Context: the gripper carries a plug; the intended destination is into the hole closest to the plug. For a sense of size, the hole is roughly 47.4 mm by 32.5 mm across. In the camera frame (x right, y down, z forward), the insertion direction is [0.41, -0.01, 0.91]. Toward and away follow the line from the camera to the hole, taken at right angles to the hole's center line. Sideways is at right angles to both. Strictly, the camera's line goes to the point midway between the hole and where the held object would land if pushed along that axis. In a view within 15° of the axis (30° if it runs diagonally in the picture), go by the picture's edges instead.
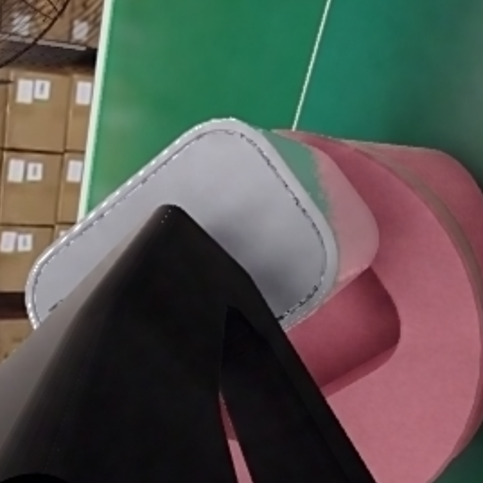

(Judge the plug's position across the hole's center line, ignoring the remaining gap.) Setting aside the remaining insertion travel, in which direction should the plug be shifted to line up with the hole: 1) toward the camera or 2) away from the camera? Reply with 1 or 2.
2
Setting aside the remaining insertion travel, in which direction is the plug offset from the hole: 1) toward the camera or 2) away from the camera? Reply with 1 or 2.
1
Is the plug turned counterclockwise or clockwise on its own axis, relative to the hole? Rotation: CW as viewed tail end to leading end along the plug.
Counterclockwise
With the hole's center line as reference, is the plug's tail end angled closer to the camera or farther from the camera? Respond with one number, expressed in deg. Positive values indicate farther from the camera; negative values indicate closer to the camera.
-4
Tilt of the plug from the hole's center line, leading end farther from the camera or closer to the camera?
Farther
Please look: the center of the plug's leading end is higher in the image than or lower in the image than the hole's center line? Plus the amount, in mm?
Higher, 13.8 mm
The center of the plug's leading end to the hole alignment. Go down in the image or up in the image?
Down
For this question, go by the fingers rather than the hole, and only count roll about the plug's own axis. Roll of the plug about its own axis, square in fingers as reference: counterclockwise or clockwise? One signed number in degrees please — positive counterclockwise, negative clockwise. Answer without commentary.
3
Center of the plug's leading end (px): (262, 251)
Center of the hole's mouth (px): (269, 329)
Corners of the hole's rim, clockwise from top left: (142, 317), (319, 191), (423, 343), (222, 456)
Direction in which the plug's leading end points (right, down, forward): [0.35, 0.01, 0.94]
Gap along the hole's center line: 3.5 mm
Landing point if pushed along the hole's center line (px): (269, 249)
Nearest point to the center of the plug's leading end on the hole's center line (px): (262, 333)
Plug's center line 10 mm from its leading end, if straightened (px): (242, 257)
